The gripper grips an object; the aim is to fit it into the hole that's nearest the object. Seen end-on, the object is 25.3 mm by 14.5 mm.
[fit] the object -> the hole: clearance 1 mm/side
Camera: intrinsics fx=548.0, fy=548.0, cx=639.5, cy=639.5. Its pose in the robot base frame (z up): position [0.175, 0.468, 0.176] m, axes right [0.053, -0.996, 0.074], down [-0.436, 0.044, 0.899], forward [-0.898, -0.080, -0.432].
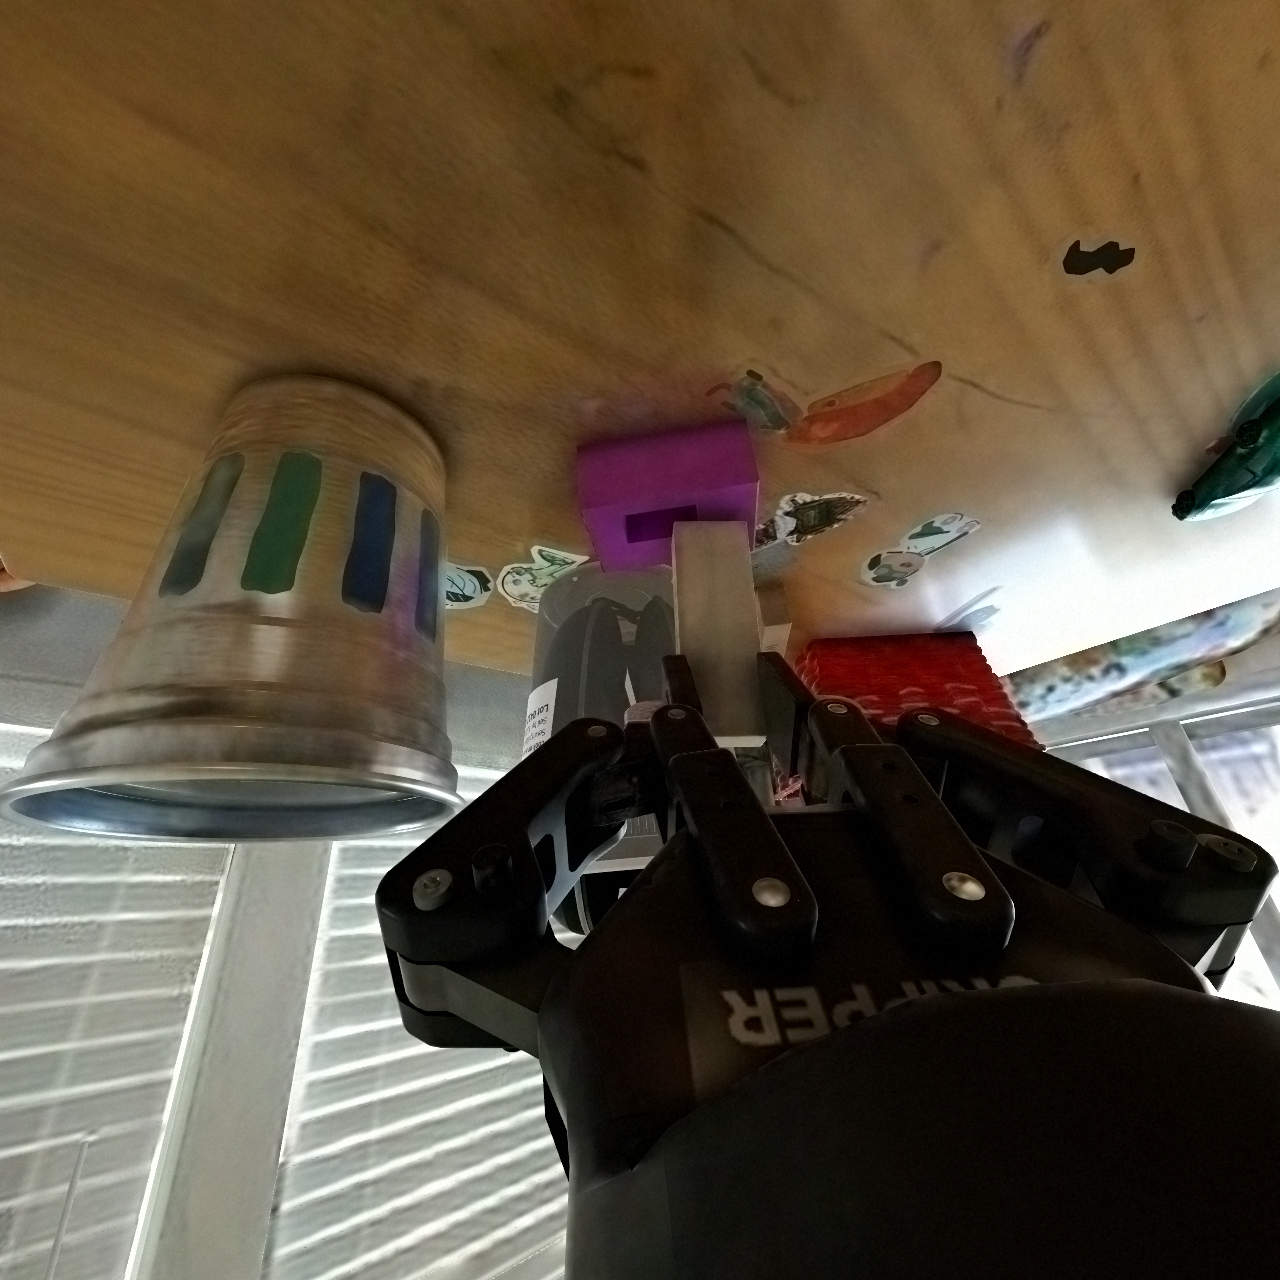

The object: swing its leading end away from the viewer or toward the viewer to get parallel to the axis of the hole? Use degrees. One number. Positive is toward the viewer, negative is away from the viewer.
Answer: -1
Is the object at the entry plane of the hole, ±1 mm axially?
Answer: no
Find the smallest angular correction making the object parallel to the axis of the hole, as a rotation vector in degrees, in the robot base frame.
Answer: [3, 2, 0]
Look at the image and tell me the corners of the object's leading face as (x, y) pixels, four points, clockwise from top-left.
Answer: [673, 520], [746, 520], [739, 543], [671, 544]
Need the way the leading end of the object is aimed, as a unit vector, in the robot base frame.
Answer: [0.03, -0.06, -1.00]
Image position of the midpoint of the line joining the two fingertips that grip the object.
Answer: [718, 681]
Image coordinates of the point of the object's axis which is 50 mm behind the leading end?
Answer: [717, 662]
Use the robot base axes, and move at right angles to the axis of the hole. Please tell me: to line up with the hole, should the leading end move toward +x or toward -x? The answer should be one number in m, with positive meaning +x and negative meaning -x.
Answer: -0.001
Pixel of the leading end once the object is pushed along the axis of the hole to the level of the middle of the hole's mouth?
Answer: [706, 522]
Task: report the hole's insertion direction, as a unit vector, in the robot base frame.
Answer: [0.00, 0.00, -1.00]
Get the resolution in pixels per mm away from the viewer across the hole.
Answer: 1.7
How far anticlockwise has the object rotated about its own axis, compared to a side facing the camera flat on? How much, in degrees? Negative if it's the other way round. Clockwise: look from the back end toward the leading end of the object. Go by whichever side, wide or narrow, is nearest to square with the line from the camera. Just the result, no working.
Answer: -10
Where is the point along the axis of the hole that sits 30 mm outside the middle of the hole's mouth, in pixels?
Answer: [669, 596]
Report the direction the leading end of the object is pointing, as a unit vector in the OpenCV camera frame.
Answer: [-0.01, -0.91, 0.41]
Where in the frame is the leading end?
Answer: [707, 532]
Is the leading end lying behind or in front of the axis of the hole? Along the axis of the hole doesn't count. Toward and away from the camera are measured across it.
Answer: behind
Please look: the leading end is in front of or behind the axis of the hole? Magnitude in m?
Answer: behind, 0.003 m
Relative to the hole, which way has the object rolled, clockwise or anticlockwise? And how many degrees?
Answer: clockwise, 9°
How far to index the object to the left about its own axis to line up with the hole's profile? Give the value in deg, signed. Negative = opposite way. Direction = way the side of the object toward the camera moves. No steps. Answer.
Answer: 9
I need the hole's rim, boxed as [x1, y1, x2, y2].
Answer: [620, 504, 700, 543]
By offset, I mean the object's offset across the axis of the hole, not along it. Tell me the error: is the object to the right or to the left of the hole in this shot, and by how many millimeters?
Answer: To the right, 16 millimeters
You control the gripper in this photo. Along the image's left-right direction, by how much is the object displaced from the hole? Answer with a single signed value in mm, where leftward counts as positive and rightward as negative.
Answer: -16 mm
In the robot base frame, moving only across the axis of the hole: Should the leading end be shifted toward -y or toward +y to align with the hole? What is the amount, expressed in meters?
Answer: +y, 0.016 m
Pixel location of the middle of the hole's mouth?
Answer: [661, 524]
